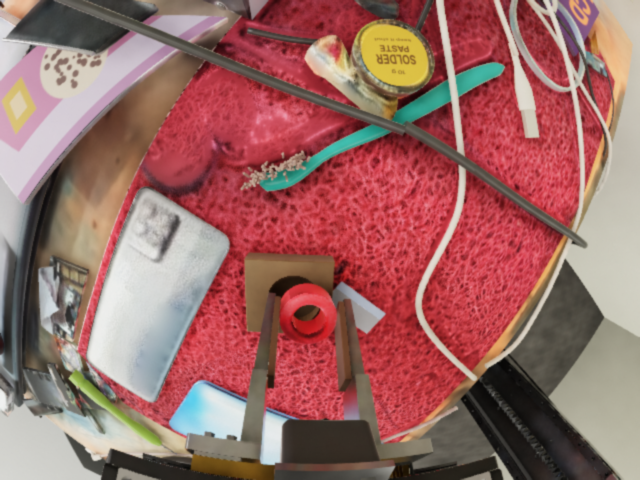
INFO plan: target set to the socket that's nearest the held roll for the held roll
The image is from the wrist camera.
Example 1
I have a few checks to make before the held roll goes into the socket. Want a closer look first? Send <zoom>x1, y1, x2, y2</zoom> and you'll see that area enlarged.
<zoom>260, 240, 380, 360</zoom>
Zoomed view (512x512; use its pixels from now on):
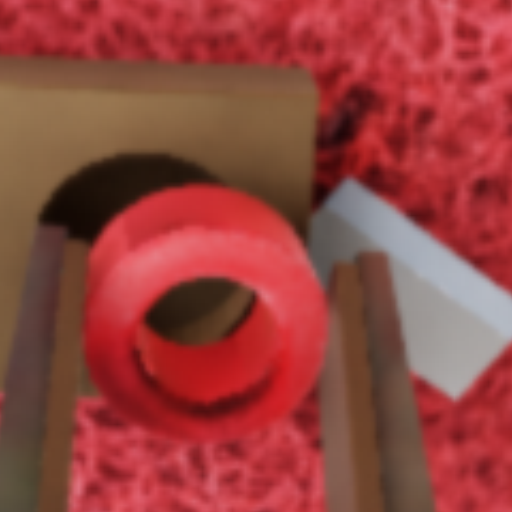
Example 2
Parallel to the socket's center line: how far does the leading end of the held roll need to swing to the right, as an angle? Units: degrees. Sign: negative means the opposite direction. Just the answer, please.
4.9
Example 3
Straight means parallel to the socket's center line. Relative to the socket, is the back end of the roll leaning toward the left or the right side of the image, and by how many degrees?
Toward the right side, 4.9 degrees
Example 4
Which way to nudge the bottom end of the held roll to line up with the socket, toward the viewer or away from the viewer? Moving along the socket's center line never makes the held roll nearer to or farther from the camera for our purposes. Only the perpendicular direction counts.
Toward
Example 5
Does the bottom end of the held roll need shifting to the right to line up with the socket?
No
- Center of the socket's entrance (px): (144, 260)
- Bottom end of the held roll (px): (196, 290)
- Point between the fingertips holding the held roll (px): (206, 286)
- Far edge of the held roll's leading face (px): (193, 390)
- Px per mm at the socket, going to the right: 7.3
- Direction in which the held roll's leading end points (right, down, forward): [-0.14, -0.20, 0.97]
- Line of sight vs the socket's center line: 24.1°
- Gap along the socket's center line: 5 mm
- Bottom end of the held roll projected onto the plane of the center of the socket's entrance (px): (195, 274)
